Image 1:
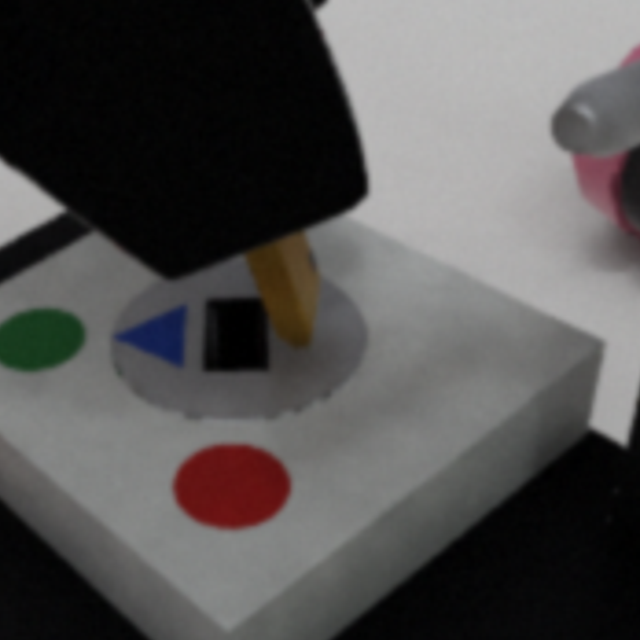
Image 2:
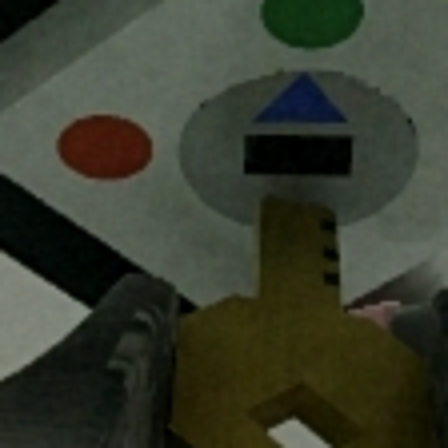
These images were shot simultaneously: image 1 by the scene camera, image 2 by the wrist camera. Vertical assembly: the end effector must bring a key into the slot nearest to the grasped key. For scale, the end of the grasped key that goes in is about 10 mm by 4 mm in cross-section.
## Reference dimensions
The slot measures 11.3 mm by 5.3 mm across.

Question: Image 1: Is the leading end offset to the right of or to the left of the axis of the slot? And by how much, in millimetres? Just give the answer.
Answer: Right, 8 mm

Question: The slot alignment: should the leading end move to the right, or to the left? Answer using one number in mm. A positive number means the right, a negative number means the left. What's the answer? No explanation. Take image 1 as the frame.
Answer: -8

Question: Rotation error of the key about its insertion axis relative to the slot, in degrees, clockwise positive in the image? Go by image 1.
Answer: +9

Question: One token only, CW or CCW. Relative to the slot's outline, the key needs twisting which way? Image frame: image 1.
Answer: CCW
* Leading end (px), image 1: (306, 324)
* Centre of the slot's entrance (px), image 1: (235, 333)
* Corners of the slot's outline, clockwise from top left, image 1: (210, 302), (261, 300), (262, 366), (208, 367)
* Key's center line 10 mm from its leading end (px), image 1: (281, 260)
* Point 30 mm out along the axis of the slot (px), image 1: (224, 109)
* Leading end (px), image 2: (294, 206)
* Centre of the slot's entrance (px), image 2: (298, 155)
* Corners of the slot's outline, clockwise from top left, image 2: (250, 138), (348, 139), (345, 173), (249, 171)
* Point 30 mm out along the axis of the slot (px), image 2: (306, 355)
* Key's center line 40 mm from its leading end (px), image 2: (299, 415)
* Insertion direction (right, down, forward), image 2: [0.00, -0.61, 0.79]
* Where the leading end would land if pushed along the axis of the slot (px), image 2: (294, 199)
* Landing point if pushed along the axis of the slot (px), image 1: (306, 331)

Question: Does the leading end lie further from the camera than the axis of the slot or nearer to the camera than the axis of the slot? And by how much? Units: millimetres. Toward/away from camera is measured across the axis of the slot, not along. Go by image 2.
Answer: Further, 8 mm
